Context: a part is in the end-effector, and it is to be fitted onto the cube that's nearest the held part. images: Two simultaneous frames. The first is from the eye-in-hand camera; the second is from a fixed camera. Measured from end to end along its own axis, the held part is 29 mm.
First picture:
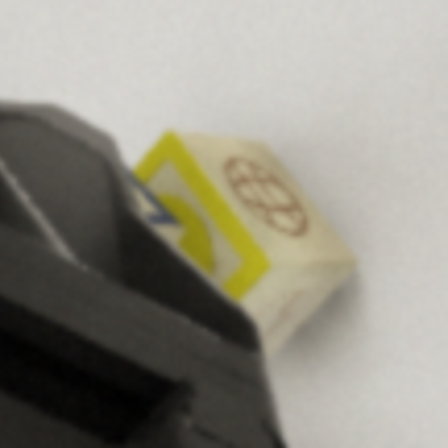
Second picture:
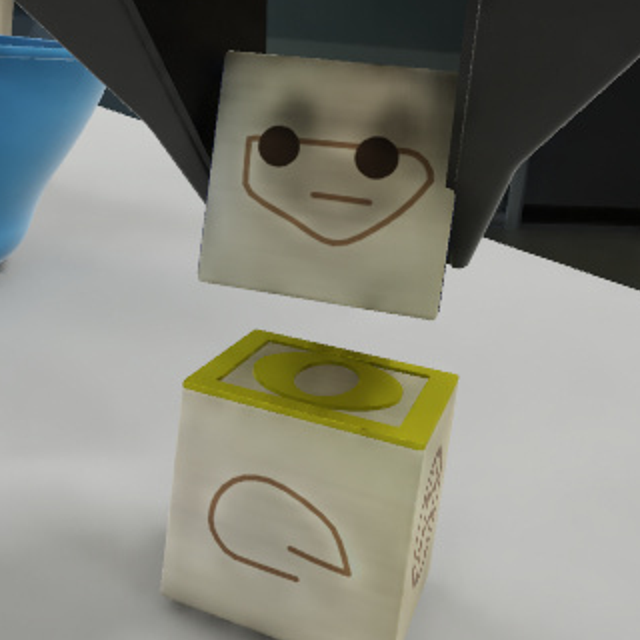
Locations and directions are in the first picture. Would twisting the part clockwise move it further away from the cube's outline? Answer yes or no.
No
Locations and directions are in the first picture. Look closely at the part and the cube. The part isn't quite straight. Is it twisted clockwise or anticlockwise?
anticlockwise
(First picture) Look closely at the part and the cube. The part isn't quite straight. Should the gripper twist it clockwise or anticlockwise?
clockwise
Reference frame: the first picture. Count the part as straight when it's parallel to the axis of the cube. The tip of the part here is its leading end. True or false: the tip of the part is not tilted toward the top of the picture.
True
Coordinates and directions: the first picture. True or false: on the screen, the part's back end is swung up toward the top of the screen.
True
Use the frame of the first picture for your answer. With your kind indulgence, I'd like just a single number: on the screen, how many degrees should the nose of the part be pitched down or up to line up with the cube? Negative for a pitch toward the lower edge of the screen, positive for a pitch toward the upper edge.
+3°
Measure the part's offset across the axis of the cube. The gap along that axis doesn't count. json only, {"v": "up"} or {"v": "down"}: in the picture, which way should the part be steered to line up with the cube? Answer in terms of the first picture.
{"v": "down"}
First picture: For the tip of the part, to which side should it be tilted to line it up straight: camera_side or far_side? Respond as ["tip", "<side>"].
["tip", "far_side"]
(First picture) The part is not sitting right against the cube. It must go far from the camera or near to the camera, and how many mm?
Near to the camera, by 6.4 mm.
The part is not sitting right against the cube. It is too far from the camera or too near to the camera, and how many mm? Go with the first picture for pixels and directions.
Too far from the camera, by 6.4 mm.
